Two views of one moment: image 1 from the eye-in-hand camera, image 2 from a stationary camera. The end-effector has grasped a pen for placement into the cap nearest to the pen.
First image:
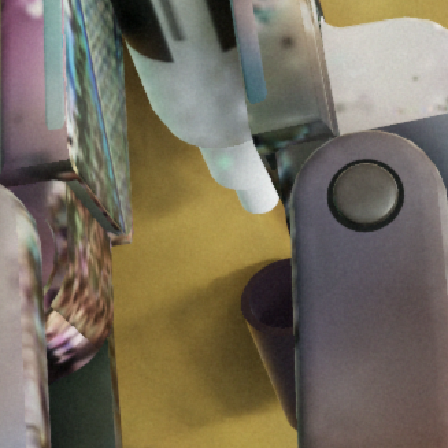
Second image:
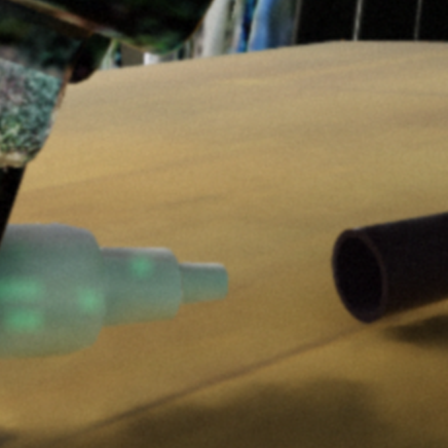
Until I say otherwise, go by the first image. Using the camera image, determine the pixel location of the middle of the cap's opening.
(289, 295)

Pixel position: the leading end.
(260, 198)

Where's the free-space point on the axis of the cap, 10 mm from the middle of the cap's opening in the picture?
(274, 247)

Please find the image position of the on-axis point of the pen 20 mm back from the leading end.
(226, 97)

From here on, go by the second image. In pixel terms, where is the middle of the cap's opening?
(358, 275)

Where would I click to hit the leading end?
(220, 281)

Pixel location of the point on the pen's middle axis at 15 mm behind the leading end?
(121, 286)

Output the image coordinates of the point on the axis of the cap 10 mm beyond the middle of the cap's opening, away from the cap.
(303, 289)

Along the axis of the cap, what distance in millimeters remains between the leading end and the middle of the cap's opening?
23 mm

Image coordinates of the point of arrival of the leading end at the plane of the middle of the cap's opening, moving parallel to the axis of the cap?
(353, 252)

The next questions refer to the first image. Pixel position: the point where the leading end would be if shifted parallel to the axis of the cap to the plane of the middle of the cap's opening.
(297, 312)

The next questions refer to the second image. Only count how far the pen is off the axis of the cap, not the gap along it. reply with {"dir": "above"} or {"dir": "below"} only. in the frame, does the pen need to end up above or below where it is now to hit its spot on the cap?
{"dir": "below"}

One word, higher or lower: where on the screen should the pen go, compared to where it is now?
lower

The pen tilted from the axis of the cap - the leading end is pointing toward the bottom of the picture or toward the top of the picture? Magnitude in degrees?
9° down

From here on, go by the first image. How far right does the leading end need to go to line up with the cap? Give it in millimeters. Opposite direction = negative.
0
